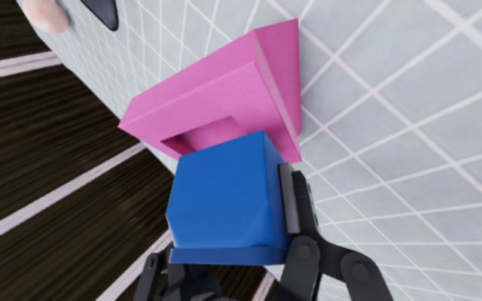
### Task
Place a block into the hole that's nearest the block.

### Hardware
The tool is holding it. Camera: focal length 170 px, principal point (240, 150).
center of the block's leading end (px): (240, 165)
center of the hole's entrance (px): (217, 151)
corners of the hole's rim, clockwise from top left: (159, 141), (231, 114), (267, 159), (209, 172)
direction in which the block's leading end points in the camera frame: [0.01, -0.85, 0.53]
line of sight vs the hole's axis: 59°
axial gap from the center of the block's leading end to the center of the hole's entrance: 18.5 mm
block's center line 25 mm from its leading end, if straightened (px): (239, 199)
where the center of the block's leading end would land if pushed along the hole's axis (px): (240, 144)
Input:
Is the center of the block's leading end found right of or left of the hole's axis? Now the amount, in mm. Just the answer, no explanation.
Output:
18.4 mm right
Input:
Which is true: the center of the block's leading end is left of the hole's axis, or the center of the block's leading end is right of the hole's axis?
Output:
right
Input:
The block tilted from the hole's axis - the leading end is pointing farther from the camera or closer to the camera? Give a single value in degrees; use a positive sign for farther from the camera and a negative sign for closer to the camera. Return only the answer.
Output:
1
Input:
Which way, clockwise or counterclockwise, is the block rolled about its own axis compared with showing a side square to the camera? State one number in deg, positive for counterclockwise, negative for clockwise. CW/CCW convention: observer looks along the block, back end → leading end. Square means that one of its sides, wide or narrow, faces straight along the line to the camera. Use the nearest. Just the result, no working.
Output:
29
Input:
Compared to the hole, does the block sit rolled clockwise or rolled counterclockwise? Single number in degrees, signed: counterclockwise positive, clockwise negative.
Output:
1
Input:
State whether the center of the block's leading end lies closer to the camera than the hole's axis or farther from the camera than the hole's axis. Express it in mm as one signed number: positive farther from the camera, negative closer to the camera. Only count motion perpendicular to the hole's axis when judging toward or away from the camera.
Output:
-12.3
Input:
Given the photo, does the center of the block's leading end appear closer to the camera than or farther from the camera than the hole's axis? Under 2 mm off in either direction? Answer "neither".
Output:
closer
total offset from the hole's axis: 22.1 mm
